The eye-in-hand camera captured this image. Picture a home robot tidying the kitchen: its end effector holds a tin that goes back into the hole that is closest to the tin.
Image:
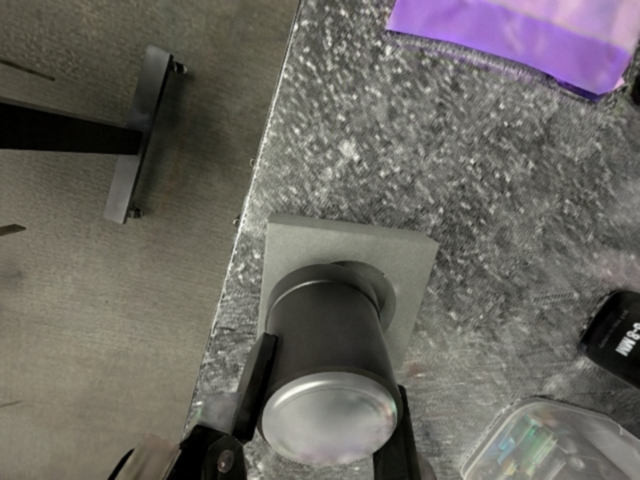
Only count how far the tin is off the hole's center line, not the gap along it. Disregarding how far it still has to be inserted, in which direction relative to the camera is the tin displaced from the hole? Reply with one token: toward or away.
toward
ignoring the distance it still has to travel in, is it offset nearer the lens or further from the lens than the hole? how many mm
nearer the lens, 11.2 mm
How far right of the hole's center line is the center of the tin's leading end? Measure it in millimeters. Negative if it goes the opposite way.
-15.1
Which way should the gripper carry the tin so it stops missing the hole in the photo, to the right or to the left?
It should carry it to the right.
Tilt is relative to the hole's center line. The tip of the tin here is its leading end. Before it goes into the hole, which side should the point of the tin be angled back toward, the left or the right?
It should be angled back toward the left.
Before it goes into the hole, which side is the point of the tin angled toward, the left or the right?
It's angled toward the right.
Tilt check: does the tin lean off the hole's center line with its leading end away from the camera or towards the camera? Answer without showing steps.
towards
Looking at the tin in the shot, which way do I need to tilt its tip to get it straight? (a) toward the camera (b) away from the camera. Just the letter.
b
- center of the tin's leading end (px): (322, 312)
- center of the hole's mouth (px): (344, 310)
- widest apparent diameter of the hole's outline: 108 px
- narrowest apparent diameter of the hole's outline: 91 px
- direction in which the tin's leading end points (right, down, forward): [-0.04, -0.39, 0.92]
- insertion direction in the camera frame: [-0.12, -0.31, 0.94]
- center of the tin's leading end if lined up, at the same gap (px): (347, 319)
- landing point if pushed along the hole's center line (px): (320, 304)
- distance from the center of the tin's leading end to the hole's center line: 18.8 mm
